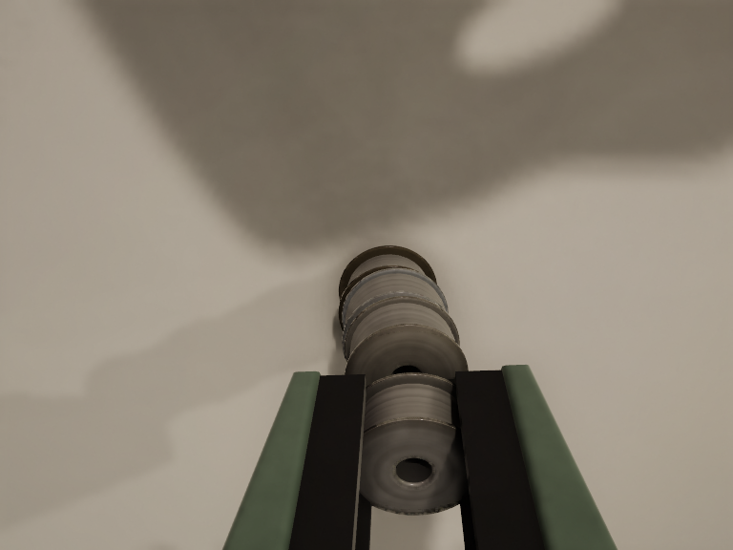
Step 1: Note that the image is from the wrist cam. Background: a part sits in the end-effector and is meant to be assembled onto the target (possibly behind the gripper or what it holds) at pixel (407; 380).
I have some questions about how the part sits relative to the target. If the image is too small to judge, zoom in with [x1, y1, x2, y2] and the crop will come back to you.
[290, 250, 560, 520]
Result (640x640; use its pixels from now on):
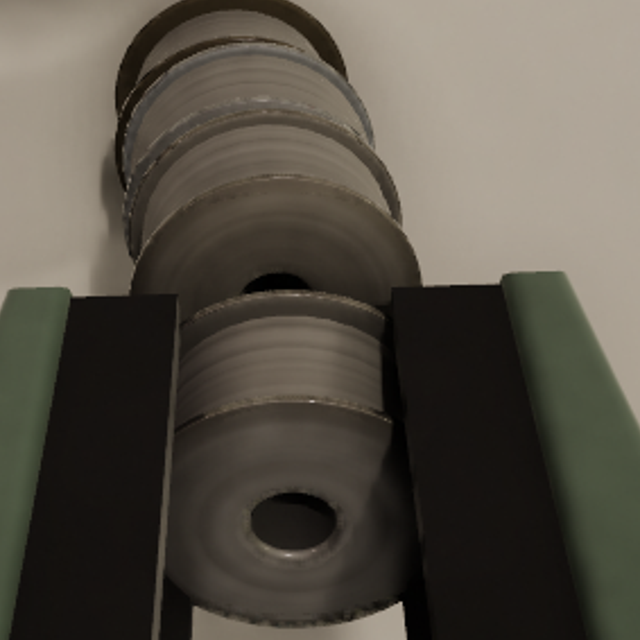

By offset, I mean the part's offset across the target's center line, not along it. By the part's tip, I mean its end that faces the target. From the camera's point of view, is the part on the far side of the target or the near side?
The far side
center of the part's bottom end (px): [289, 399]
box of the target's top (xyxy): [130, 181, 424, 427]
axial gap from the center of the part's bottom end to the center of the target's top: 5.7 mm

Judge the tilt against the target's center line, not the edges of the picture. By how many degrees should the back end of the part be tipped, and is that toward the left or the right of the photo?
5°, toward the right.

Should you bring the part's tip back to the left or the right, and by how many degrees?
The left, 5°
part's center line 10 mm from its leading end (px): [292, 506]
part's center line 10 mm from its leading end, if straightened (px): [303, 494]

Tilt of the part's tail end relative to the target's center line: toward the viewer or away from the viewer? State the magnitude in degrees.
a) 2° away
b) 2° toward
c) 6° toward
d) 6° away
d
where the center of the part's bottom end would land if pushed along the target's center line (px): [282, 351]
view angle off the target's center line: 36°
